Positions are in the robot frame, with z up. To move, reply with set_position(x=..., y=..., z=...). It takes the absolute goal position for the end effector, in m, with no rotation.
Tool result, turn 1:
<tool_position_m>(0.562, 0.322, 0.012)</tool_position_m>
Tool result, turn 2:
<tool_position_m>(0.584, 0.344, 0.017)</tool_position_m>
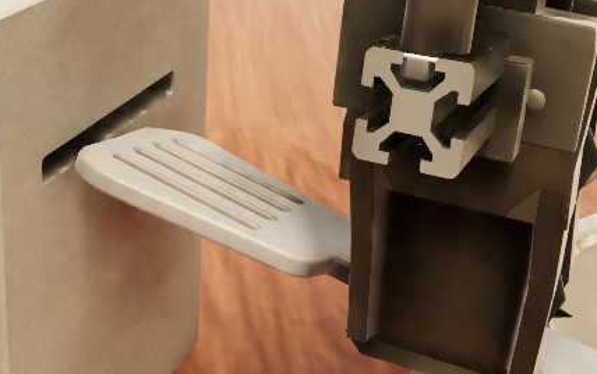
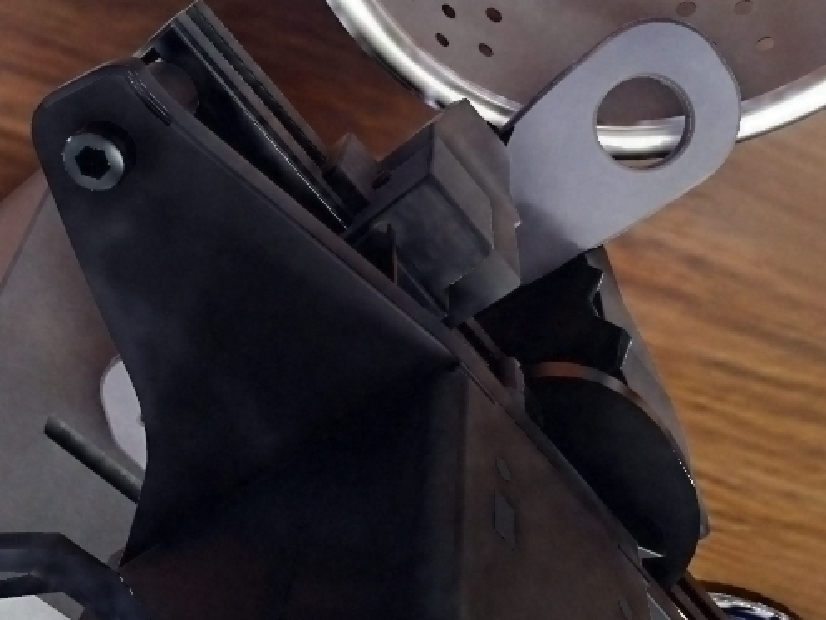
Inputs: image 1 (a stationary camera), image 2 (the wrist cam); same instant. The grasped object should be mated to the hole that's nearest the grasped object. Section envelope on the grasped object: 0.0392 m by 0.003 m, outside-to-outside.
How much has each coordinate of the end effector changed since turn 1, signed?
(0.022, 0.022, 0.005)
